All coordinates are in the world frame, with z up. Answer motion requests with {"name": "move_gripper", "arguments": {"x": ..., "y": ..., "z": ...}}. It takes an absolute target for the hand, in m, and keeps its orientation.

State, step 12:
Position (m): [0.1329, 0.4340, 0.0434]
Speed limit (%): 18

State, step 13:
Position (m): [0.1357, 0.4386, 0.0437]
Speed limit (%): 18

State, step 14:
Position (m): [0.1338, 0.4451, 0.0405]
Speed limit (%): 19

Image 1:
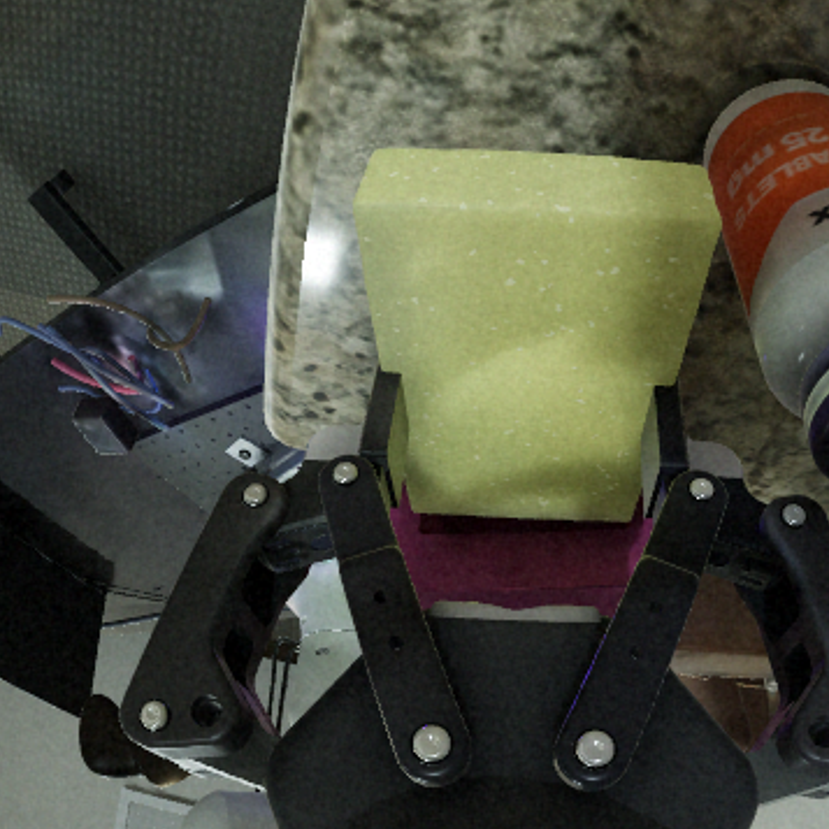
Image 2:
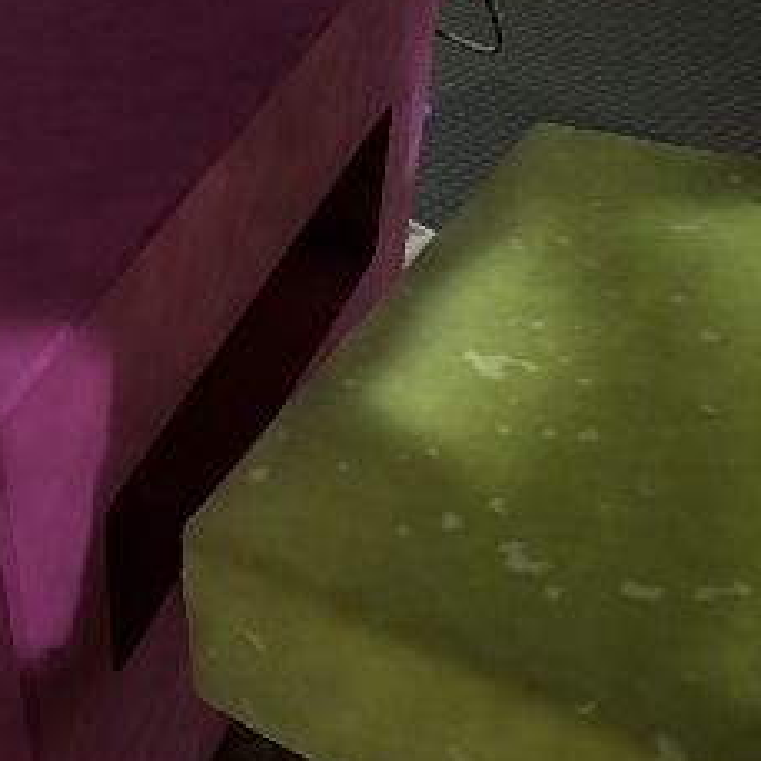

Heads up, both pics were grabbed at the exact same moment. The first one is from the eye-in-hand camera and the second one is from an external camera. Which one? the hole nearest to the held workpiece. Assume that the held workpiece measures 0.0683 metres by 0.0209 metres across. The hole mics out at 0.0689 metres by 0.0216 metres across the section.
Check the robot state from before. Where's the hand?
[0.1338, 0.4451, 0.0405]
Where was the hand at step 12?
[0.1329, 0.4340, 0.0434]
